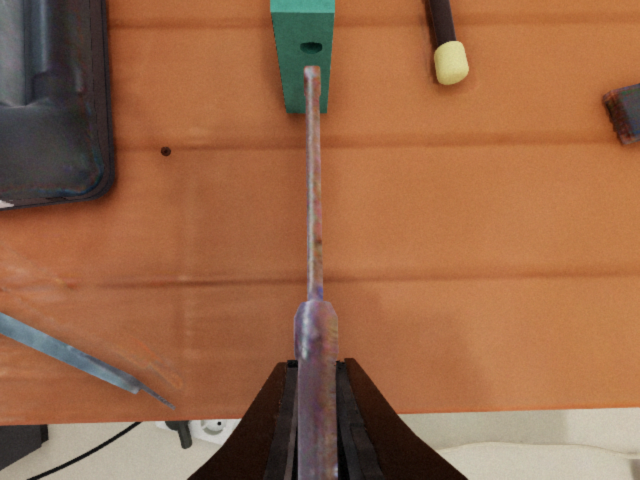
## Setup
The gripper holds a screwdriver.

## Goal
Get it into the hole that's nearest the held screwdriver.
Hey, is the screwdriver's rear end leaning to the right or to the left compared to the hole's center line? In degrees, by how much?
1° right
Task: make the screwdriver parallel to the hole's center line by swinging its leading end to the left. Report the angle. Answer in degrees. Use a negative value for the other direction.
-1
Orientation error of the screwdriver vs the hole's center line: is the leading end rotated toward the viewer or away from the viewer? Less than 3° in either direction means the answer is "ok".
away
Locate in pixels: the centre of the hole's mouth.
[311, 48]
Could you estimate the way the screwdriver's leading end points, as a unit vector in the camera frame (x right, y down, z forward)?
[-0.02, -0.97, 0.24]
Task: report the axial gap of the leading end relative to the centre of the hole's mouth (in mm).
7.6
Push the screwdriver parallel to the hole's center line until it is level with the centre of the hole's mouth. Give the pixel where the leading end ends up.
[311, 45]
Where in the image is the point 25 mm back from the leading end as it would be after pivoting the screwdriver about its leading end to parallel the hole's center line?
[312, 143]
